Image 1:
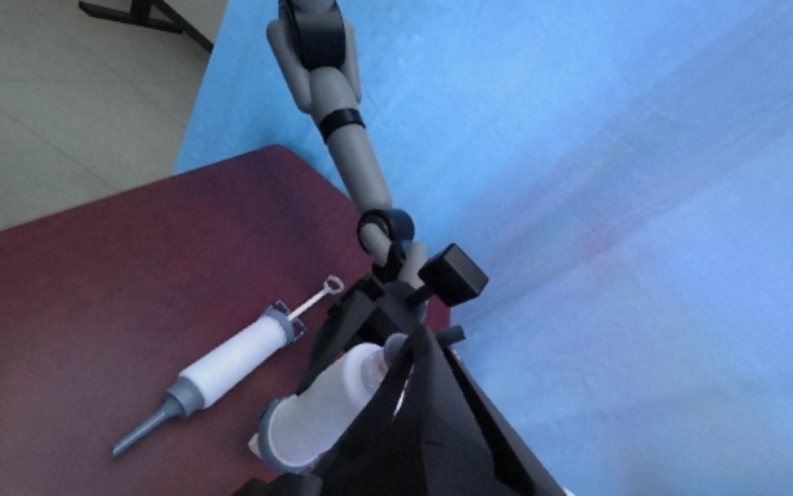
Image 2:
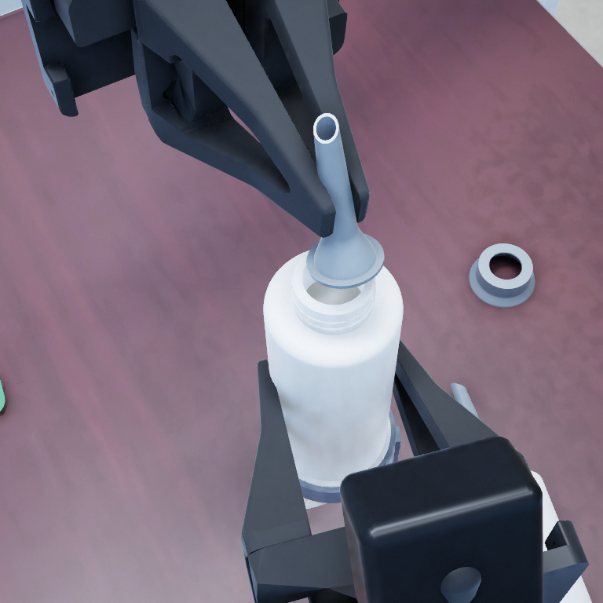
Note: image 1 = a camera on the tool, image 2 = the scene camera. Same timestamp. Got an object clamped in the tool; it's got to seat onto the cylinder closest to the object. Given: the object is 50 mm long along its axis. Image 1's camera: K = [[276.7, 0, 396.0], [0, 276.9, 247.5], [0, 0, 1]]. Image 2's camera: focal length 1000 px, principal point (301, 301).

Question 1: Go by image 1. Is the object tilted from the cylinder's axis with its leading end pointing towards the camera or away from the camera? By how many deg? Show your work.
If it were straight, the object would be seen about 49° from end-on
It's seen about 37° from end-on
Its back end leans 49 - 37 = 12° towards the camera, so its leading end points away from the camera
So: away, 12°

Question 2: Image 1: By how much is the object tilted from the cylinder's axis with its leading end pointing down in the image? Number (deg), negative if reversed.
-8

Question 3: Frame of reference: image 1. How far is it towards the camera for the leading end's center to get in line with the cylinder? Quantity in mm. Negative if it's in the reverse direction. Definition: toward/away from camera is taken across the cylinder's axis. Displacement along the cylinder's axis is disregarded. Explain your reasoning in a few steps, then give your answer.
Image 1: leading end at (400, 354), cylinder at (392, 367)
Image 2: leading end at (345, 260), cylinder at (333, 277)
Let g be the gap along the axis, d the offset away from image 1's camera, and s the offset downward in image 1
s ≈ -3.4 mm
In image 1 it looks 7.4 mm out along the axis: 0.72 g + 0.69 d + 0.01 s = 7.4
In image 2 it looks 4.8 mm out along the axis: 0.53 g - 0.84 d + 0.07 s = 4.8
Solving: g = 10.0 mm, d = 0.3 mm
So: 0.3

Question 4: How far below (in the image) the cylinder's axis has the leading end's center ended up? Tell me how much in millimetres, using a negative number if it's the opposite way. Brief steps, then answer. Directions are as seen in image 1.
Leading end at (400, 354), cylinder at (392, 367)
Gap along the axis ≈ 9.9 mm
Pushed straight on, it lands at (389, 361)
Its miss has a component of 6.4 px up in the image
Scale that way ≈ 1.88 px/mm
Offset = 6.4 / 1.88 = 3.4 mm
So: -3.4

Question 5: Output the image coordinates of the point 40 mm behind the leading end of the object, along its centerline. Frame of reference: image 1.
(451, 335)

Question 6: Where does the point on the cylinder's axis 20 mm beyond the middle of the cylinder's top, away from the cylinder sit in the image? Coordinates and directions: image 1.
(415, 352)

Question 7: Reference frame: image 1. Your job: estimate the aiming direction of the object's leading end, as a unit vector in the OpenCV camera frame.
[-0.56, 0.47, 0.68]

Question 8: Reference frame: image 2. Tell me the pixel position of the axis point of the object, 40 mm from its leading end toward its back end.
(329, 150)

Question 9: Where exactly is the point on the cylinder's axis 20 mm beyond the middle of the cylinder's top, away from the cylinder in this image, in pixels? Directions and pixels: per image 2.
(333, 239)

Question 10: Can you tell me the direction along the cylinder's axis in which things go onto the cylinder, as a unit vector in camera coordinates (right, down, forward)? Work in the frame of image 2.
[0.03, 0.51, 0.86]

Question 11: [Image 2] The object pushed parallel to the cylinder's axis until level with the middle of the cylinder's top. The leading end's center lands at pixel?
(345, 279)

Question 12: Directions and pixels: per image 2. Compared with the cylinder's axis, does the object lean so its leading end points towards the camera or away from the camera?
towards
